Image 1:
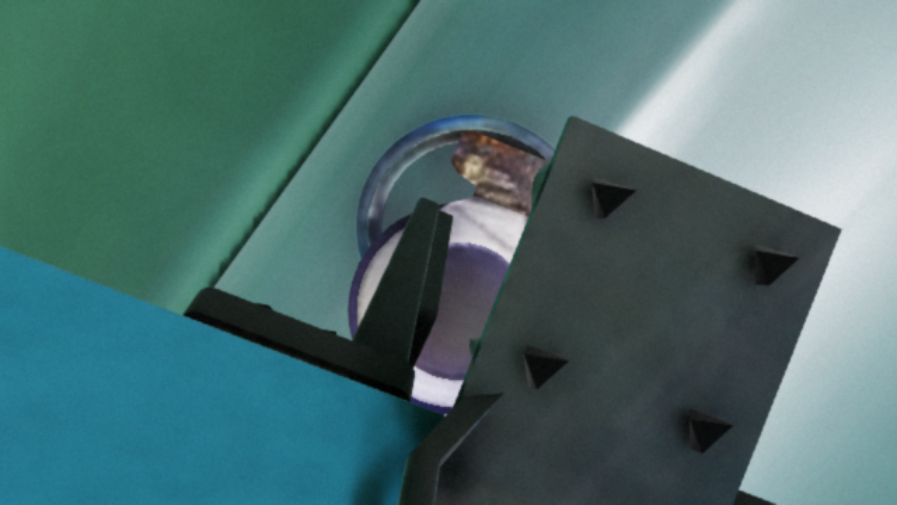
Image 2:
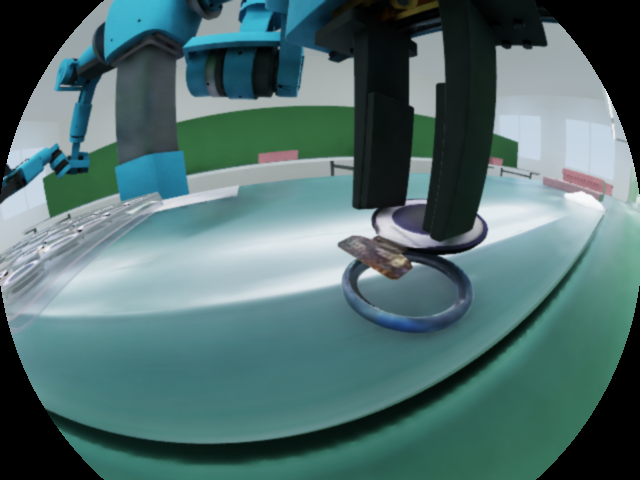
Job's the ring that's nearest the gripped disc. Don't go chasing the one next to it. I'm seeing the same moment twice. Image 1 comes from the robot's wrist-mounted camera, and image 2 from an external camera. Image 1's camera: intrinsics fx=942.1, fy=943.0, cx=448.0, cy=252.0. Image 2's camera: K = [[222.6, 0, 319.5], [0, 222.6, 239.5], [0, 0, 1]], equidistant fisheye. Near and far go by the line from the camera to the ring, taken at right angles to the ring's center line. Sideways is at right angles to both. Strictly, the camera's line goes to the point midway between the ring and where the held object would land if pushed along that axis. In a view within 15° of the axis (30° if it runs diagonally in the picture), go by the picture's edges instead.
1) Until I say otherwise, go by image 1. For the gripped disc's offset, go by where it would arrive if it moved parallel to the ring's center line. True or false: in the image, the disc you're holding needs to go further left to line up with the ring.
False
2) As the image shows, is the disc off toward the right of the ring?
No
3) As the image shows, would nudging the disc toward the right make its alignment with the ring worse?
No
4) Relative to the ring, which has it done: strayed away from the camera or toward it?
away
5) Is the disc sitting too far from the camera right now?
Yes
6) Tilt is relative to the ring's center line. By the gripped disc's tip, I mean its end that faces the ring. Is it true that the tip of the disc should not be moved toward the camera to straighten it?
No
